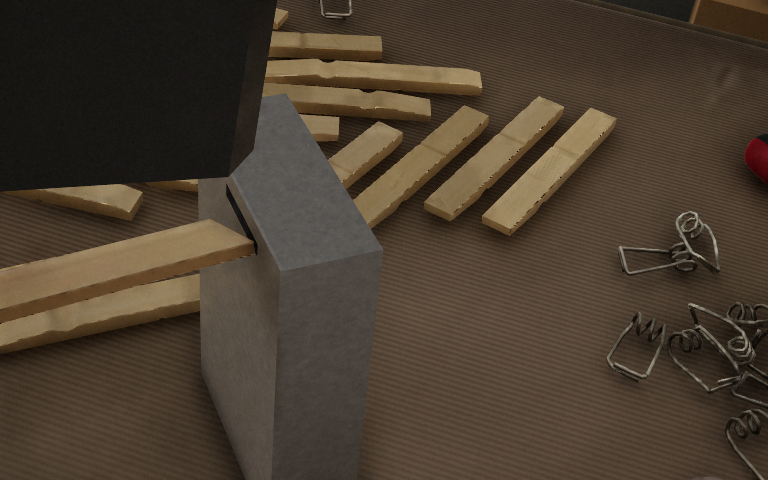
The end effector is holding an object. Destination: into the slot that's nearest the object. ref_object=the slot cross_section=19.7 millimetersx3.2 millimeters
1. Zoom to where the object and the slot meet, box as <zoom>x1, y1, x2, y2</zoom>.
<zoom>0, 30, 380, 410</zoom>
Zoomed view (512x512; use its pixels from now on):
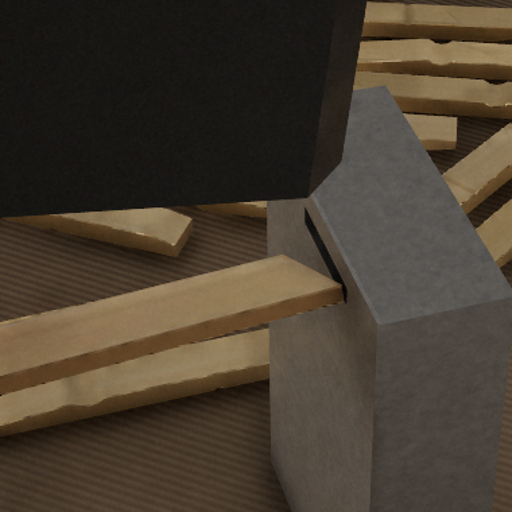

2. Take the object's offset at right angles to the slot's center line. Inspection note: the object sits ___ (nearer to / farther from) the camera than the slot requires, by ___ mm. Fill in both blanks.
Nearer to, 3 mm

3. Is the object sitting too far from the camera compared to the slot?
No

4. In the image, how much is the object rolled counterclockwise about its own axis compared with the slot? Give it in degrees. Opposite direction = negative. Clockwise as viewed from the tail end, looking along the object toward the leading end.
+23

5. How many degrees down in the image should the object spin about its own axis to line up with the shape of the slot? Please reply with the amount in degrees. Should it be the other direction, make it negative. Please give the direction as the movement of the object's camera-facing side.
+23

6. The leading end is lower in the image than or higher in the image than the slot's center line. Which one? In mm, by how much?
Lower, 3 mm

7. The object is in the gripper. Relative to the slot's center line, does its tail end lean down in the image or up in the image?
Down

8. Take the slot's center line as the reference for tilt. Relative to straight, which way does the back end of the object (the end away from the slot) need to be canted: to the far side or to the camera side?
Far side

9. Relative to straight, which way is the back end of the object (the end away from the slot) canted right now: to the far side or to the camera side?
Camera side
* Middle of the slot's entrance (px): [325, 254]
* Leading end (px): [312, 277]
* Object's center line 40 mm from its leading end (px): [36, 349]
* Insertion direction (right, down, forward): [0.92, -0.19, 0.35]
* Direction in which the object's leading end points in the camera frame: [0.83, -0.24, 0.51]
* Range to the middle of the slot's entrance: 23.3 cm
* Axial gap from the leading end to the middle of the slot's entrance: 3 mm
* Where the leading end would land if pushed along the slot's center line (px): [333, 273]
